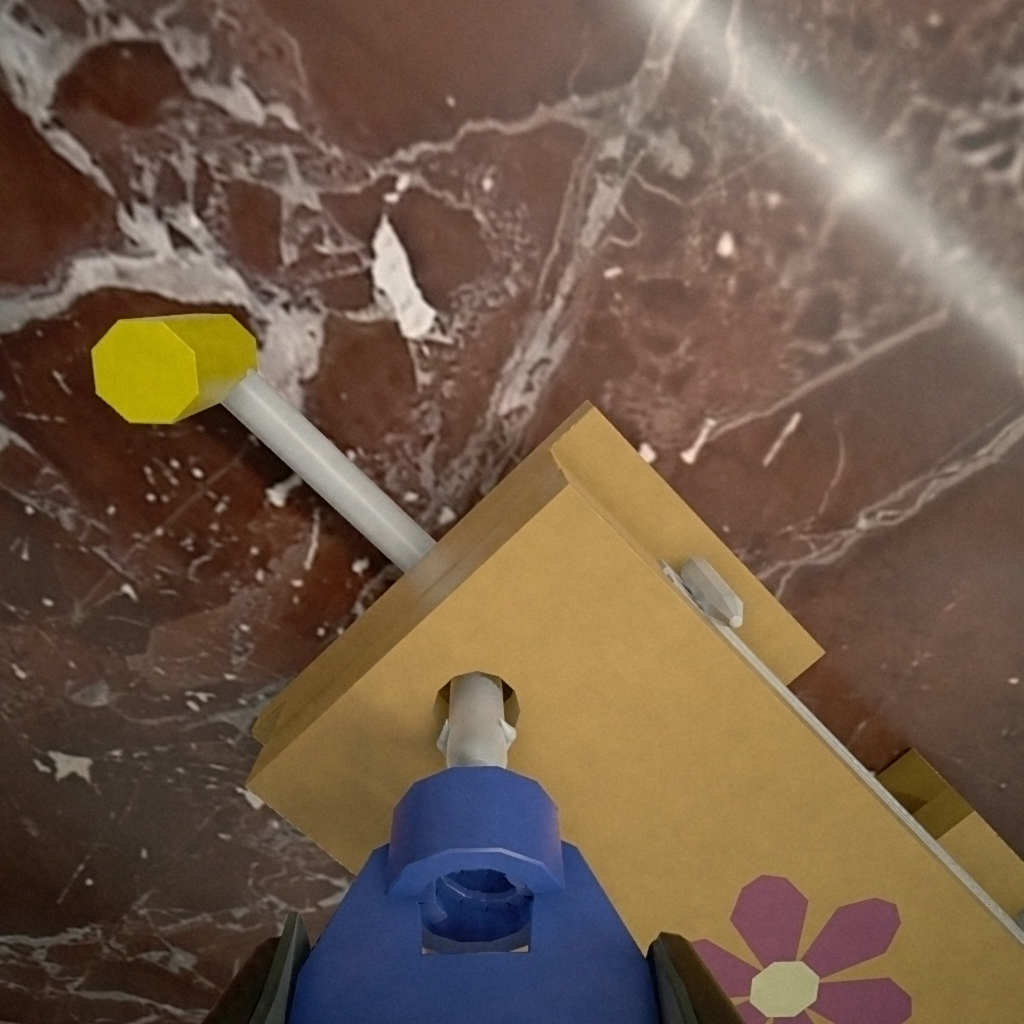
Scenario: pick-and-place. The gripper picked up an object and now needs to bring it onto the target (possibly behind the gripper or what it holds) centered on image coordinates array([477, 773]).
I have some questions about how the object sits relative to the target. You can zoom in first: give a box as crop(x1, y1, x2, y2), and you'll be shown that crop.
crop(180, 614, 590, 1024)
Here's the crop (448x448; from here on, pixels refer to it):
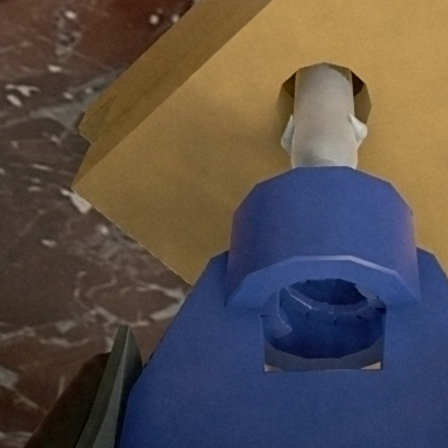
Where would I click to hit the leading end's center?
(323, 223)
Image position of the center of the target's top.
(324, 174)
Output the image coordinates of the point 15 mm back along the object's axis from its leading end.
(322, 344)
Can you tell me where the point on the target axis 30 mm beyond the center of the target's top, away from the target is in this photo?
(325, 341)
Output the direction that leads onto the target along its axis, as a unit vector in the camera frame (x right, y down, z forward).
[-0.05, -0.26, 0.96]
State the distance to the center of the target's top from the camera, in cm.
12.7 cm
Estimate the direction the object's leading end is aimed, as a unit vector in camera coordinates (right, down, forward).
[-0.03, -0.52, 0.85]
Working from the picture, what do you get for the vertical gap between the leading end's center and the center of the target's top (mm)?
14
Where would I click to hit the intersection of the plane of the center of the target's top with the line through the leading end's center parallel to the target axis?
(322, 157)
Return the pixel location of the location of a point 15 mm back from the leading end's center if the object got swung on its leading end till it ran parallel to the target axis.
(323, 315)
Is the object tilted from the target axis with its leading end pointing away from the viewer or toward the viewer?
Toward
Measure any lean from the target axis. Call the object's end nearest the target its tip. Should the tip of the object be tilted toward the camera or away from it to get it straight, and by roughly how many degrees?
Away from the camera, 16°
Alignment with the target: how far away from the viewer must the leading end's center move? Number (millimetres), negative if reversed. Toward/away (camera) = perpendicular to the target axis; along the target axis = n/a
3
